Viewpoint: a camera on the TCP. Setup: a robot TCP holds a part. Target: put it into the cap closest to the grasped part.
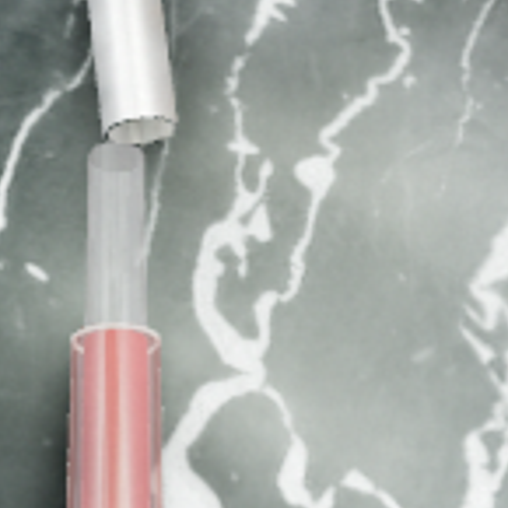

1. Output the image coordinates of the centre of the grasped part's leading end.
(116, 157)
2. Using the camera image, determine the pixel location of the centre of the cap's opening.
(140, 131)
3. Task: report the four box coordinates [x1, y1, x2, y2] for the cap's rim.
[109, 118, 171, 143]
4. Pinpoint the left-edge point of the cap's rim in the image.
(108, 135)
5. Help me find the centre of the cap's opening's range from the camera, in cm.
16.4 cm
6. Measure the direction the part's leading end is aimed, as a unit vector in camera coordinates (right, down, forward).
[0.00, -0.90, 0.43]
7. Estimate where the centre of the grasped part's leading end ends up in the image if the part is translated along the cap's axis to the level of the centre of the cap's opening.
(114, 137)
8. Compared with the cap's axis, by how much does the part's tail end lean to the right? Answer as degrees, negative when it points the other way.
-5
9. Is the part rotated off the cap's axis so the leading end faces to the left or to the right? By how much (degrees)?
5 deg right
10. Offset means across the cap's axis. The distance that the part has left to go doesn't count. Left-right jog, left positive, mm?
-5.0 mm
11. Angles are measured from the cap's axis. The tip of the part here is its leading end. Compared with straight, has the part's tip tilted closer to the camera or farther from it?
Farther from the camera.
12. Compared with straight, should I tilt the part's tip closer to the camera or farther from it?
Closer to the camera.
